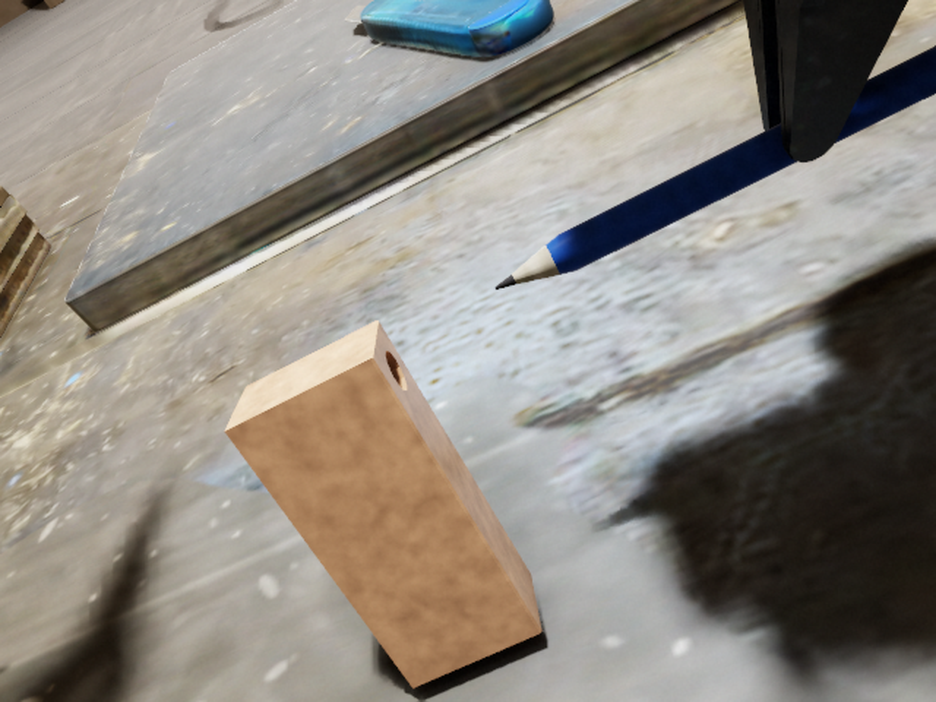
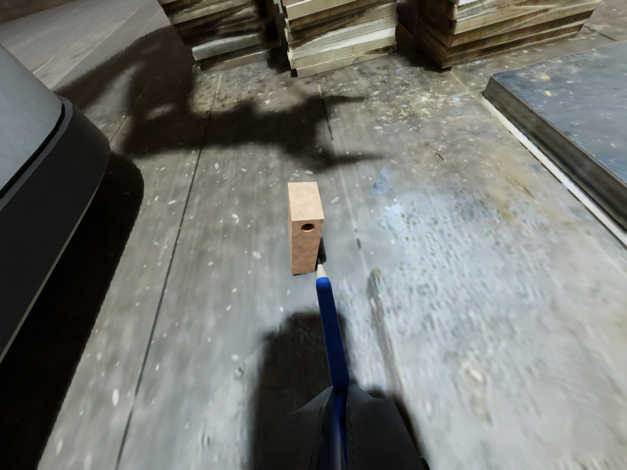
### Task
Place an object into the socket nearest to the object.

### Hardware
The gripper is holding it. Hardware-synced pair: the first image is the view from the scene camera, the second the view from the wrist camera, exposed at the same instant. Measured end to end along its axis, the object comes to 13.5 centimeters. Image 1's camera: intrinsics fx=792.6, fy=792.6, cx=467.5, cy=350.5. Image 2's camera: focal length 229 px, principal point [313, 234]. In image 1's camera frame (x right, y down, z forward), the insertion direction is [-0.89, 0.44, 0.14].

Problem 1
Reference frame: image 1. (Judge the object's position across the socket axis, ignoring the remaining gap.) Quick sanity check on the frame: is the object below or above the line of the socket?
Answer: Above
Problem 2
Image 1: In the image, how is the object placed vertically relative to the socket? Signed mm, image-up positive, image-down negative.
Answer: +5.6 mm
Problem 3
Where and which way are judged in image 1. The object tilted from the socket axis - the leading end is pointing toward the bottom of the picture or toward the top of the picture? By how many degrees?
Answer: 0.2° up
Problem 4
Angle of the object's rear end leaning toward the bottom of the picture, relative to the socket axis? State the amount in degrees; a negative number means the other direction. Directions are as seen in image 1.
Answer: 0.2
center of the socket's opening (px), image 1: [396, 370]
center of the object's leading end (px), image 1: [495, 288]
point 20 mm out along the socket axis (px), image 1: [488, 324]
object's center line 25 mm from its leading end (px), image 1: [616, 228]
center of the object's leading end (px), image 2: [318, 258]
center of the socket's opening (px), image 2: [307, 227]
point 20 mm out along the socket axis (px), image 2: [312, 256]
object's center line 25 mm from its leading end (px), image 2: [326, 305]
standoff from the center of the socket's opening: 24.1 mm
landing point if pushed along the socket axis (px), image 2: [312, 222]
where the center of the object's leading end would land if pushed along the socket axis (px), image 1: [383, 344]
